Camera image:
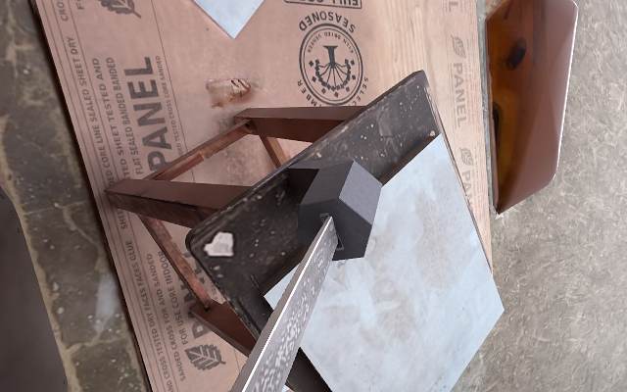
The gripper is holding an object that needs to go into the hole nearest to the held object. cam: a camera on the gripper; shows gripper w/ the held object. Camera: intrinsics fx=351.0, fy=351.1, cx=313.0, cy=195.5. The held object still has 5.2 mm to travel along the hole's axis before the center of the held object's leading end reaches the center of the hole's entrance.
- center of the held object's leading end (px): [332, 229]
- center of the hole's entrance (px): [332, 232]
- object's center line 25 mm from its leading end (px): [319, 259]
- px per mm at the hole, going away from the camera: 1.3
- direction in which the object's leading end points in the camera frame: [0.33, -0.56, 0.76]
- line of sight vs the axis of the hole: 40.2°
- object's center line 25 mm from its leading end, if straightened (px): [321, 258]
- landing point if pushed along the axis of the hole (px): [334, 224]
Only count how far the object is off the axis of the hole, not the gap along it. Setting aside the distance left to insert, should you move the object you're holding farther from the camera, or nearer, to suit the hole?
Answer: Farther
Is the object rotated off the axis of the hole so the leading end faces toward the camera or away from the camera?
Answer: toward
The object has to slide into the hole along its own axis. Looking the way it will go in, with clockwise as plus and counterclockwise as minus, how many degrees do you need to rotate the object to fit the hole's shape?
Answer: -11.0°
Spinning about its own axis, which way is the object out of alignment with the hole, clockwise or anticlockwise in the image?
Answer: It's out clockwise.
